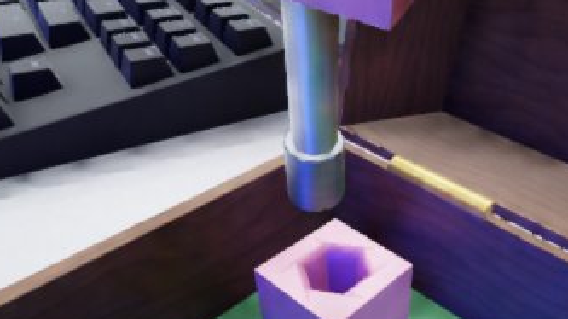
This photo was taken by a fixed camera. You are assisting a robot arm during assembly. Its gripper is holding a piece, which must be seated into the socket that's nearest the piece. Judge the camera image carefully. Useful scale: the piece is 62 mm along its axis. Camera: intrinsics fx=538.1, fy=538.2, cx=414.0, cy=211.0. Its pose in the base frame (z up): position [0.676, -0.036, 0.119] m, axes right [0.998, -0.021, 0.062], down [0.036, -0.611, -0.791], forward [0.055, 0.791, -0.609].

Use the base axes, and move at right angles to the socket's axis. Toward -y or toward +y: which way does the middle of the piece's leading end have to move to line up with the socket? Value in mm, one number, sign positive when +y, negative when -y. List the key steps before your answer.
Move to the right ≈ 3.2 mm, along [0.99, 0.14, 0.00]
Move away from the viewer ≈ -0.6 mm, along [-0.14, 0.99, 0.00]
y: 3.2 × 0.14 + -0.6 × 0.99 = -0.1 mm
=> -0.1
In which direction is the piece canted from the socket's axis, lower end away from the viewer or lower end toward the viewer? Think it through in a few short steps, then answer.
If it were straight, the piece would be seen about 54° from end-on
It's seen about 43° from end-on
Its top leans 54 - 43 = 11° toward the viewer, so its lower end points away from the viewer
=> Away
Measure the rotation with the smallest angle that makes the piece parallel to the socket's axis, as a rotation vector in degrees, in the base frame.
[-11, -3, 0]
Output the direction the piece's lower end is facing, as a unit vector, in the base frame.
[-0.05, 0.19, -0.98]
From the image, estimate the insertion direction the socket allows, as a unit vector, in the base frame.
[0.00, 0.00, -1.00]
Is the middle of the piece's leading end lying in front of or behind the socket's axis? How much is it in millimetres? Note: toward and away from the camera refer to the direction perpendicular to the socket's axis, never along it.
Behind, 0.6 mm
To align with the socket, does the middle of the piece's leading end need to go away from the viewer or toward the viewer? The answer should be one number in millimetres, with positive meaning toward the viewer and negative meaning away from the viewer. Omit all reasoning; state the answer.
+0.6
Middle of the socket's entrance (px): (334, 266)
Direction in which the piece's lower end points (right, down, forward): [-0.12, 0.66, 0.74]
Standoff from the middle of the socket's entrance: 21.1 mm
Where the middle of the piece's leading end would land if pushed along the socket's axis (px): (320, 266)
